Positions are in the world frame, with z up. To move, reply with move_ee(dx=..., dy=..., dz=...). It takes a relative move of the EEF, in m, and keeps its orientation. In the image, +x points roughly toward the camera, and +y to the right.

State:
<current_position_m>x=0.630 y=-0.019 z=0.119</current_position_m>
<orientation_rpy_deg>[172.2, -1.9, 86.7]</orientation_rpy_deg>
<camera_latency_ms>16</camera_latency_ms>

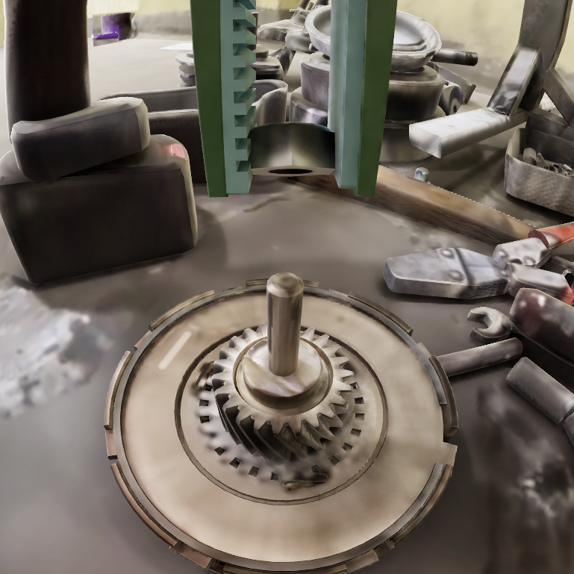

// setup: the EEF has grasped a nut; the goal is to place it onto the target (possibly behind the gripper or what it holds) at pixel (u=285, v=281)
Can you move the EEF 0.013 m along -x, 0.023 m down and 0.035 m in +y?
move_ee(dx=-0.013, dy=0.035, dz=-0.023)

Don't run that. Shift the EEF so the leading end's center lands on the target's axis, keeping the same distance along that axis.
move_ee(dx=0.000, dy=0.000, dz=0.000)
